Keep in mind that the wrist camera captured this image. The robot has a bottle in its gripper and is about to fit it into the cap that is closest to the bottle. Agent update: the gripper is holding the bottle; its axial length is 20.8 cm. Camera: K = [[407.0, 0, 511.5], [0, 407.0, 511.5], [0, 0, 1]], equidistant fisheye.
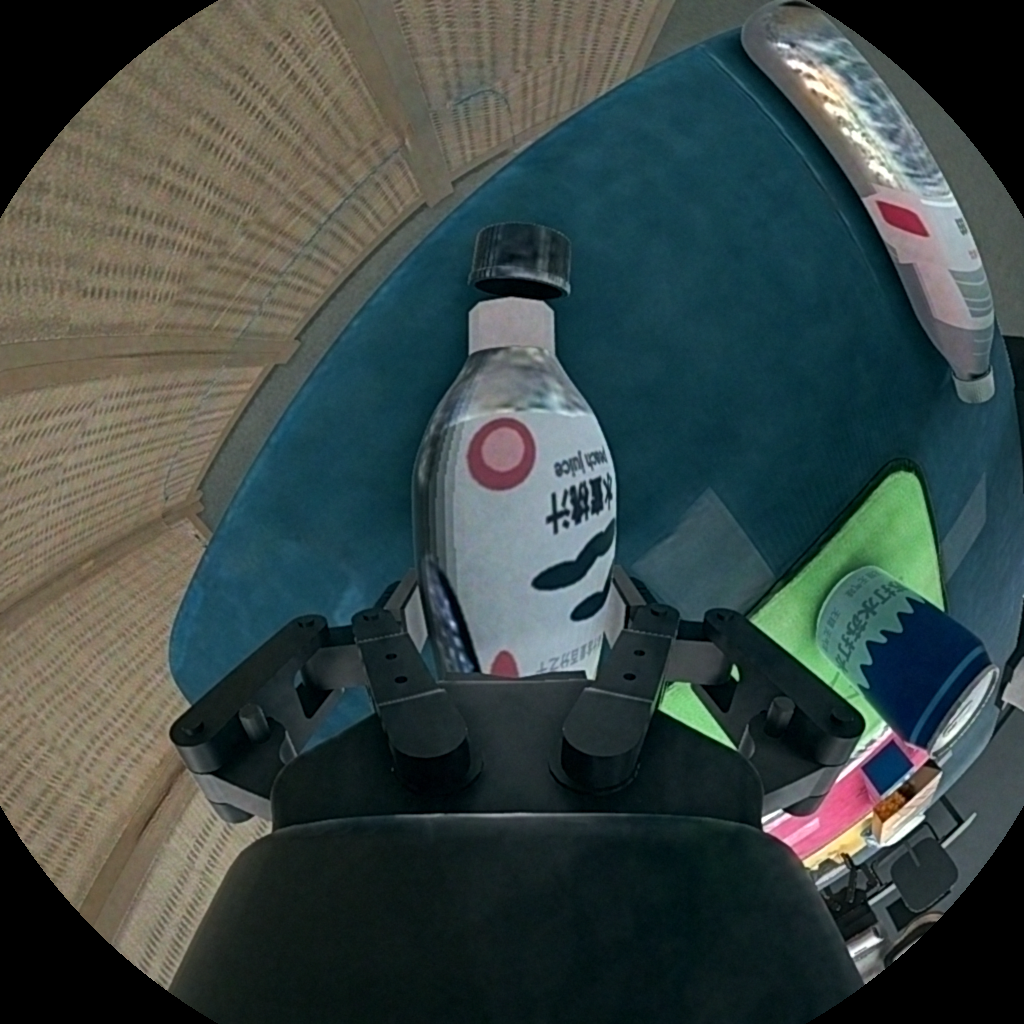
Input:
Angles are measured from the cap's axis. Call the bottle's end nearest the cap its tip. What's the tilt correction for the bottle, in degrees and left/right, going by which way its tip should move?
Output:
6.8° right

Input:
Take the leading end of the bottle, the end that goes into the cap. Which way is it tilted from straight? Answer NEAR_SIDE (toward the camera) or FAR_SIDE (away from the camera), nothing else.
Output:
FAR_SIDE

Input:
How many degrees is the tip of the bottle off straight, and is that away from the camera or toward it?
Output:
7.6°, away from the camera

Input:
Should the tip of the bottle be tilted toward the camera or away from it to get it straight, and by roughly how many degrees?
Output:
Toward the camera, 7.6°

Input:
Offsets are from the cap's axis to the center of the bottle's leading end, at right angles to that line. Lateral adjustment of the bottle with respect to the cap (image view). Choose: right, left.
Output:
Right
